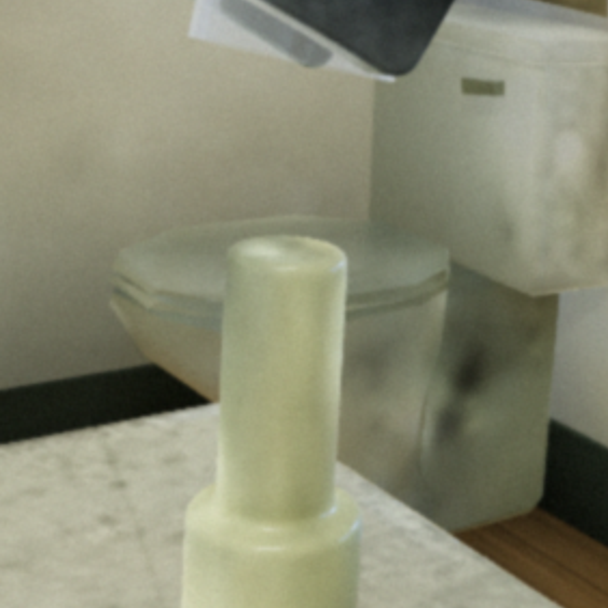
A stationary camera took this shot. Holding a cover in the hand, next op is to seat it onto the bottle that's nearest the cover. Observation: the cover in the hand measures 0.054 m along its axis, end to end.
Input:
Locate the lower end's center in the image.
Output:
(291, 59)
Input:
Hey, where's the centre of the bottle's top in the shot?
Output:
(287, 249)
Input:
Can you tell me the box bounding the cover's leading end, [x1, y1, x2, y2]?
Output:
[188, 36, 394, 82]
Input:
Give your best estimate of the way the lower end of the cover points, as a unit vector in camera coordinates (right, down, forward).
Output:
[-0.22, 0.98, 0.01]
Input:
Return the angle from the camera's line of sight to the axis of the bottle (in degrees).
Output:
74
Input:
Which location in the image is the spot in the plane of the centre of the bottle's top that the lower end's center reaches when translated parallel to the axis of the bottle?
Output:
(281, 235)
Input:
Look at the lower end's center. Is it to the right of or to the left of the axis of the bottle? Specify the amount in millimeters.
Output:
0.7 mm left
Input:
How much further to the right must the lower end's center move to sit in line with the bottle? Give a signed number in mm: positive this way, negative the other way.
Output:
0.7
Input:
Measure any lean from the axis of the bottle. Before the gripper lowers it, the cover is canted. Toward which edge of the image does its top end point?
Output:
Right
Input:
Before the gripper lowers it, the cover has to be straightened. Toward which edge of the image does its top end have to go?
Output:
Left
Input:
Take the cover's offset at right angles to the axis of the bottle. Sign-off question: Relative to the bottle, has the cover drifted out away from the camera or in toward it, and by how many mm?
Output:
Out away from the camera, 4.9 mm
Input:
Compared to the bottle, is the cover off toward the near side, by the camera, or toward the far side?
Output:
Toward the far side, 4.9 mm.
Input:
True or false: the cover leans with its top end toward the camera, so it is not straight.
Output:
False
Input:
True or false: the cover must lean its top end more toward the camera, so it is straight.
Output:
True
